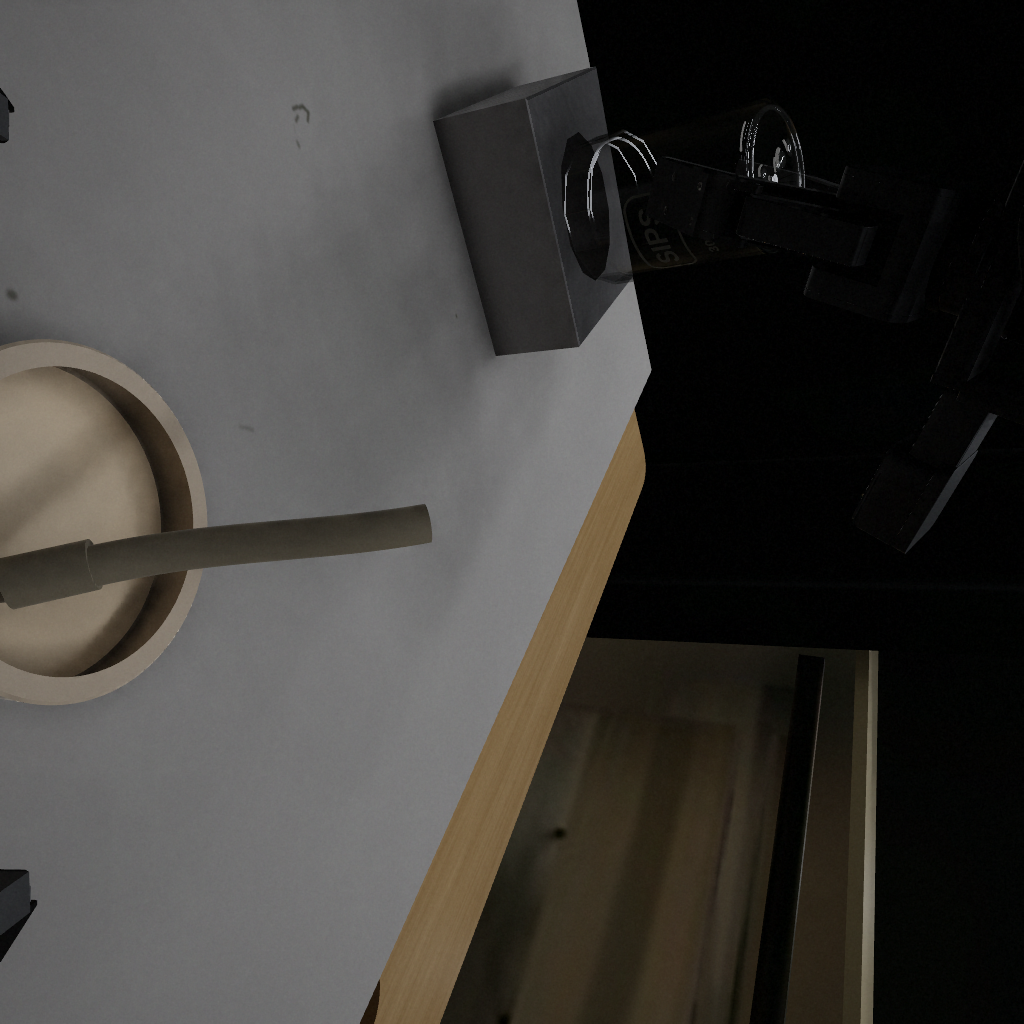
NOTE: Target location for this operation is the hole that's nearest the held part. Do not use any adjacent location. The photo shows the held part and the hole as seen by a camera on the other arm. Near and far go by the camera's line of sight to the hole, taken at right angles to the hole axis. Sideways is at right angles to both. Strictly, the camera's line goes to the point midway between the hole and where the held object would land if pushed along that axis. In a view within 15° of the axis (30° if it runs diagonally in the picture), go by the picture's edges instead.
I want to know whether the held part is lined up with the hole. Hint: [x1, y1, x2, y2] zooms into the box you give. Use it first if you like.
[460, 0, 880, 420]
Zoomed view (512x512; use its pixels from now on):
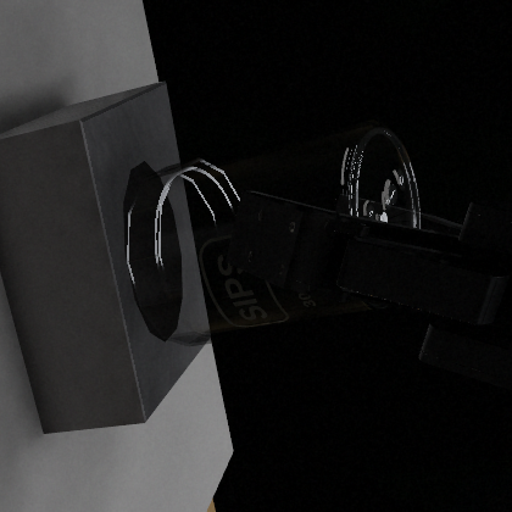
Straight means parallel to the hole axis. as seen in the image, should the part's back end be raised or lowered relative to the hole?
it should be lowered.
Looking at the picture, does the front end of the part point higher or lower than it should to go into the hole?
lower
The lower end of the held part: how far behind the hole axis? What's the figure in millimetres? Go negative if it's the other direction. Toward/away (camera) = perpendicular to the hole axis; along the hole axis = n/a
-1.6
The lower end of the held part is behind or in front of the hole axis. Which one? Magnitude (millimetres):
In front, 1.6 mm
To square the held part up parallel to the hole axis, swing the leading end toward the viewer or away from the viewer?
Toward
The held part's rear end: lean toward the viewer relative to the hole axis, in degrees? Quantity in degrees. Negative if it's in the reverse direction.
16
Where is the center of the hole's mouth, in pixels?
(155, 253)
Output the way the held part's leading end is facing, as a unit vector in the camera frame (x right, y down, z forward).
[-0.76, -0.05, 0.65]
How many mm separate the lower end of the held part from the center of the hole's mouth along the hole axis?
10.8 mm
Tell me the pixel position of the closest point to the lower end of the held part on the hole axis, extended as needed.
(178, 249)
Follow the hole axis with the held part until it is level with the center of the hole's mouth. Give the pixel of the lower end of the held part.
(155, 262)
